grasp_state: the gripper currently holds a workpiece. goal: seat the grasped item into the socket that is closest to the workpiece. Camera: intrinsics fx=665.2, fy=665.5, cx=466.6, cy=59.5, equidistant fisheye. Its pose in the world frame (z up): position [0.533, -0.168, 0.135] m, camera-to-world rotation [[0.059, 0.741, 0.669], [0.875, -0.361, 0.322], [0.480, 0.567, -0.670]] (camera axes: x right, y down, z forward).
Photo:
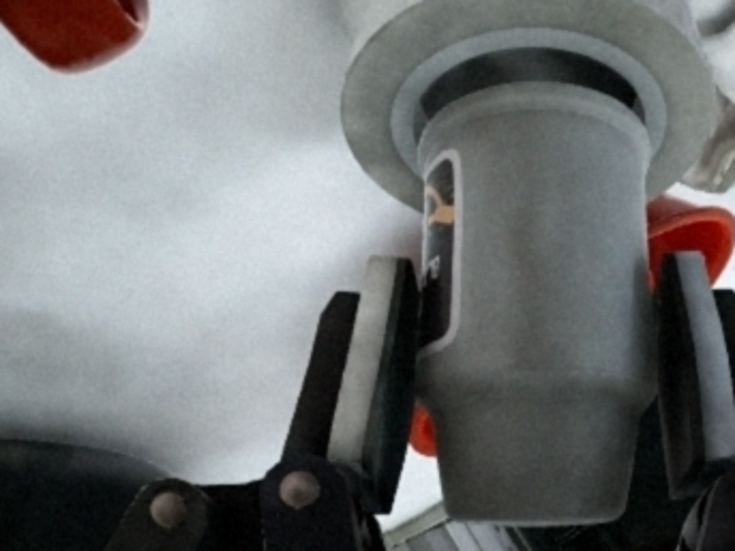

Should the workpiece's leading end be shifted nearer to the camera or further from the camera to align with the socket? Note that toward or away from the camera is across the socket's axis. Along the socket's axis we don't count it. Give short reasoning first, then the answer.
Leading end at [534, 151], socket at [529, 134]
Gap along the axis ≈ 2.2 mm
Pushed straight in, it lands at [533, 142]
Its miss has a component of 8.6 px further from the camera
Scale that way ≈ 3.28 px/mm
Offset = 8.6 / 3.28 = 2.6 mm
=> Nearer
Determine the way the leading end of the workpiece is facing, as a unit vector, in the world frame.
[-0.09, 0.51, -0.85]
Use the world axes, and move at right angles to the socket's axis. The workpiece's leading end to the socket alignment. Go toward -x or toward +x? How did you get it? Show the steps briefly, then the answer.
Move to the right ≈ -0.8 mm, along [-0.03, 0.86, 0.52]
Move further from the camera ≈ -2.6 mm, along [1.00, 0.03, 0.02]
x: -0.8 × -0.03 + -2.6 × 1.0 = -2.6 mm
=> -x
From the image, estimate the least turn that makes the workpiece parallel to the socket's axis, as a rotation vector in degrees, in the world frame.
[0, -4, -3]
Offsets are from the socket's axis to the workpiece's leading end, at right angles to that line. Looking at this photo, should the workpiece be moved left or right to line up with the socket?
It should be moved left.
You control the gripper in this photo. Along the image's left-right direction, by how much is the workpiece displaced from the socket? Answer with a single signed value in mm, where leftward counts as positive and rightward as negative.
-0.8 mm
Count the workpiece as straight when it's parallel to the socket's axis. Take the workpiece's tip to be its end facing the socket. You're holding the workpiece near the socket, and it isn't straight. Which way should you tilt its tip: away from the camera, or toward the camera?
away
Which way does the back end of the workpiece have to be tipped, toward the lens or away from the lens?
Toward the lens
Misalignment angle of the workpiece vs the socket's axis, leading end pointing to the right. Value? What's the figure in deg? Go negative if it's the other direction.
0
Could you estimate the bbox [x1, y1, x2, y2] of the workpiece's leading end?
[419, 76, 647, 207]
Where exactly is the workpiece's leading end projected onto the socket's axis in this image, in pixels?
[529, 142]
